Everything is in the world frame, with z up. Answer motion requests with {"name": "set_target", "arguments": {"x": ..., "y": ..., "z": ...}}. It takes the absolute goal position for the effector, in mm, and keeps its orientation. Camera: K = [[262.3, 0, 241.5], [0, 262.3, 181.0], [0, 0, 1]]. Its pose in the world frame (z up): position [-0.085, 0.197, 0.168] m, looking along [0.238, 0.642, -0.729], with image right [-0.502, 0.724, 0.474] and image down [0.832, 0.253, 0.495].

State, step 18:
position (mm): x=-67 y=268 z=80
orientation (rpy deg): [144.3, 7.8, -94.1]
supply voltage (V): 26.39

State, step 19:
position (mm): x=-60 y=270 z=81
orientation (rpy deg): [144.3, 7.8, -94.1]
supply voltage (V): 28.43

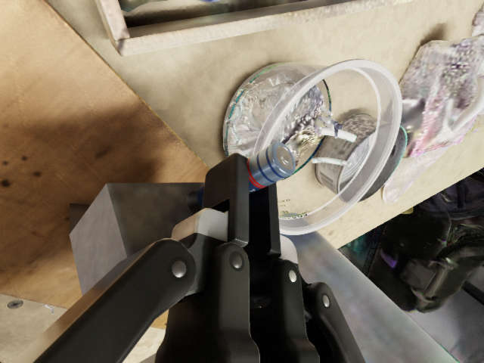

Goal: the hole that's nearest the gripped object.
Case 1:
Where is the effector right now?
x=-60 y=270 z=81

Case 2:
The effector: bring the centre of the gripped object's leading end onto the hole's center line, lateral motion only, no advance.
{"name": "set_target", "arguments": {"x": -59, "y": 267, "z": 83}}
